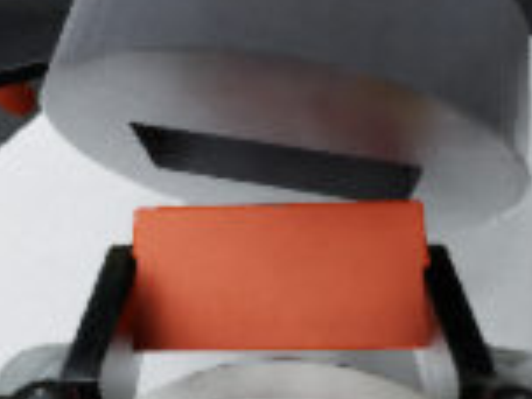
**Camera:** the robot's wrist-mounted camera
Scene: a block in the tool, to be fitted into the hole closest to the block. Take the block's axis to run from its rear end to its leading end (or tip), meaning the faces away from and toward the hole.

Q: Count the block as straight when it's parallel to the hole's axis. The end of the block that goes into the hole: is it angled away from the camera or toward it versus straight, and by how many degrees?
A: Toward the camera, 8°
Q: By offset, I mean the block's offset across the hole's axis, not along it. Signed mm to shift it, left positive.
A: 2.6 mm
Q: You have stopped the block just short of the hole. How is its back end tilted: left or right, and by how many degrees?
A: Right, 12°
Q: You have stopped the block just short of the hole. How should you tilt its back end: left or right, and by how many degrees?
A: Left, 12°
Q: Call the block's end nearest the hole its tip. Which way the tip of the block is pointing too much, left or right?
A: It points too much to the left.
